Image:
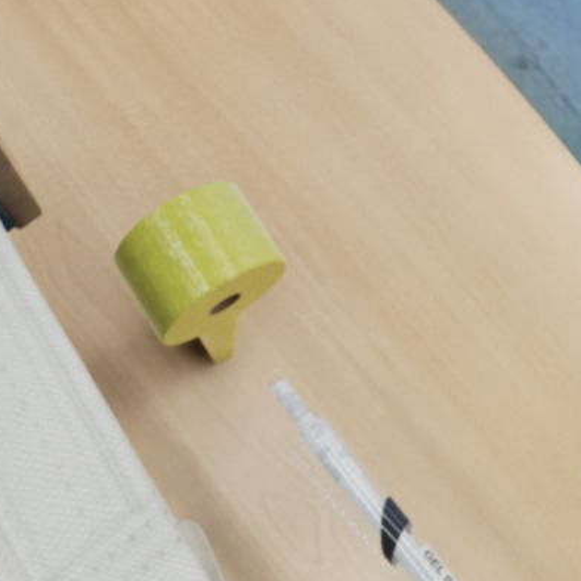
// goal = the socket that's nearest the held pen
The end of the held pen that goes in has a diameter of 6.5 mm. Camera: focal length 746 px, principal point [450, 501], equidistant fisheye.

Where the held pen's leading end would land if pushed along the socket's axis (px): [224, 302]
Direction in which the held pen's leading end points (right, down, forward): [-0.62, -0.78, 0.05]
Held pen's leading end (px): [271, 375]
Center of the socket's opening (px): [225, 304]
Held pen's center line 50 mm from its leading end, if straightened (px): [379, 540]
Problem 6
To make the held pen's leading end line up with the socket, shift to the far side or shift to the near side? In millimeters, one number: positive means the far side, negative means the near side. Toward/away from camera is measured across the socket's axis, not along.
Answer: 2.5
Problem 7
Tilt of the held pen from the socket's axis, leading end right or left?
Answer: Left
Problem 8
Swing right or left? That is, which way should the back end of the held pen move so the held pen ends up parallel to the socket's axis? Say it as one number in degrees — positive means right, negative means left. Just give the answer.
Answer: -4.3
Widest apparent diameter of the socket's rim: 35 px
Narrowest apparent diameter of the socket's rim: 8 px
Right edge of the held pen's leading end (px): [280, 368]
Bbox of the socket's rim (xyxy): [210, 294, 240, 314]
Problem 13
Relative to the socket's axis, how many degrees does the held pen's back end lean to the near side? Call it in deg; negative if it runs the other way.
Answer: 11.9
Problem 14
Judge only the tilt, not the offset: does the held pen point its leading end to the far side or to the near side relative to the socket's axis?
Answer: Far side
